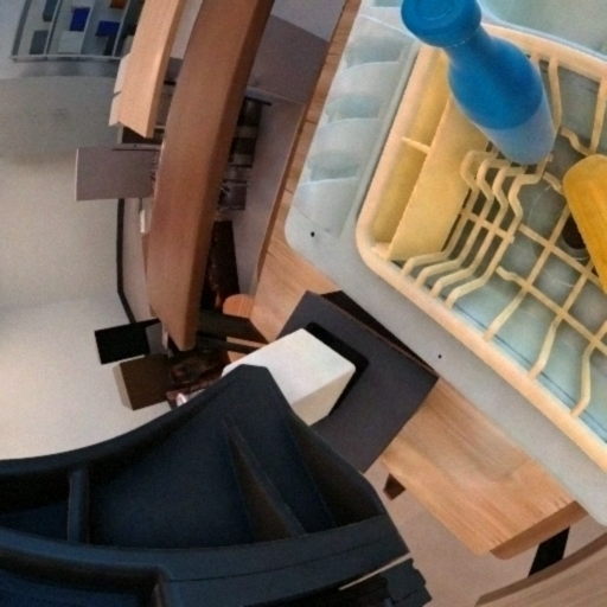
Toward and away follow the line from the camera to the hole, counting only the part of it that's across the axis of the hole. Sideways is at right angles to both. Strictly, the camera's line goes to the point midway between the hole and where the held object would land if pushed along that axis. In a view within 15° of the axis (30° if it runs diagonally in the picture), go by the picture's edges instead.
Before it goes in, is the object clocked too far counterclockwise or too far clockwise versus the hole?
counterclockwise
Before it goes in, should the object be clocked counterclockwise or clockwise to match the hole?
clockwise
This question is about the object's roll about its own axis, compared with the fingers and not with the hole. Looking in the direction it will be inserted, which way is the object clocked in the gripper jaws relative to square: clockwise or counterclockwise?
Counterclockwise
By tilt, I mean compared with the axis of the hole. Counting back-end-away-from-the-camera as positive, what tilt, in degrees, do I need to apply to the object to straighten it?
-20 degrees
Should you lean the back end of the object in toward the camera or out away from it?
toward
